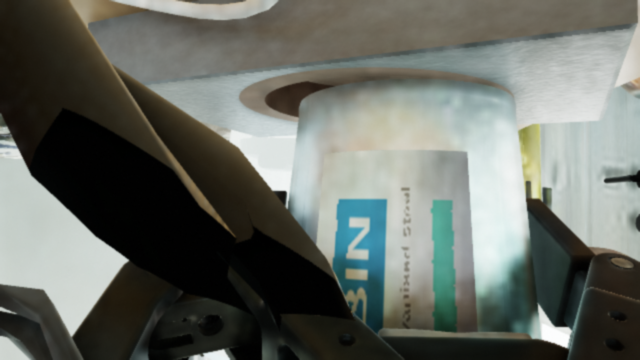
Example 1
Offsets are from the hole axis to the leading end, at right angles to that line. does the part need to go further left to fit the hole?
yes
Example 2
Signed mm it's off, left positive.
-9.6 mm
